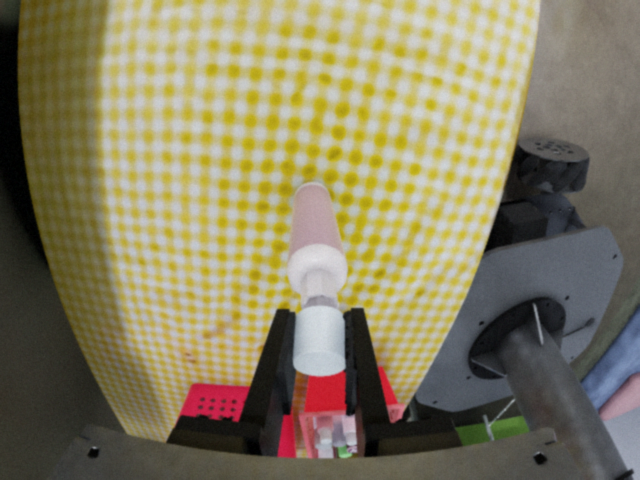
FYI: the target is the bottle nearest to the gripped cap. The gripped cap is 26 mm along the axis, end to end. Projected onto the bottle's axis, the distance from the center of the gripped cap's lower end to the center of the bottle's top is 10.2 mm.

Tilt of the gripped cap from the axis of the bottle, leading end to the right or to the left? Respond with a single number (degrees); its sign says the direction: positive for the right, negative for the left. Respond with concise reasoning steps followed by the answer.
Leading end at (320, 320)
20 mm back along its center line: (319, 354)
If it were straight, that would be at (322, 350)
The difference has a component of 2.6 px to the left
At about 2.14 px/mm, that's 2.6 / 2.14 = 1.2 mm
Its rear end leans asin(1.2 / 20) = 3° that way, so its leading end points to the right
Answer: 3

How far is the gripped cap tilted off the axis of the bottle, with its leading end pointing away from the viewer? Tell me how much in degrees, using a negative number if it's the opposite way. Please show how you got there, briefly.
Leading end at (320, 320)
20 mm back along its center line: (319, 354)
If it were straight, that would be at (322, 350)
The difference has a component of 4.7 px away from the viewer
At about 1.35 px/mm, that's 4.7 / 1.35 = 3.5 mm
Its rear end leans asin(3.5 / 20) = 10° that way, so its leading end points toward the viewer
Answer: -10
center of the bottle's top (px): (320, 307)
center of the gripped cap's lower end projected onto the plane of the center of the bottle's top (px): (319, 307)
